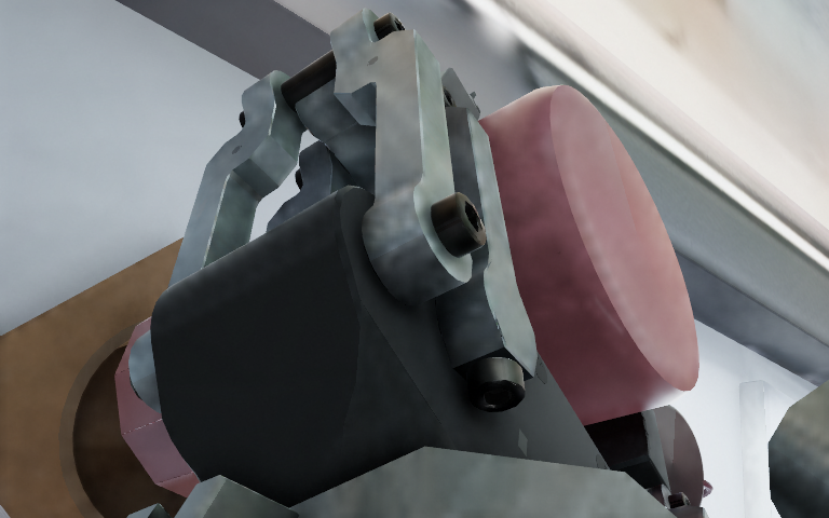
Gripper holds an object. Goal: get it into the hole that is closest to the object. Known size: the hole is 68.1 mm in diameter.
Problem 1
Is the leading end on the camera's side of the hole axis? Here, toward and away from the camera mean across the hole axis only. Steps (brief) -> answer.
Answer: Leading end at (210, 397), hole at (192, 429)
Gap along the axis ≈ 15.6 mm
Pushed straight in, it lands at (190, 403)
Its miss has a component of 3.8 px away from the camera
Scale that way ≈ 3.2 px/mm
Offset = 3.8 / 3.2 = 1.2 mm
Answer: no
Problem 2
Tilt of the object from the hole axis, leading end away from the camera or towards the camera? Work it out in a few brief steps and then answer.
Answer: If it were straight, the object would be seen about 22° from end-on
It's seen about 40° from end-on
Its back end leans 40 - 22 = 18° away from the camera, so its leading end points towards the camera
Answer: towards
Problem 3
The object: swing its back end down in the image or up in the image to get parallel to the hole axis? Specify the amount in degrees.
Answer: down, 4°
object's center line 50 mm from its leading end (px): (332, 349)
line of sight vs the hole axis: 21°
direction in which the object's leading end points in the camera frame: [-0.79, 0.35, 0.51]
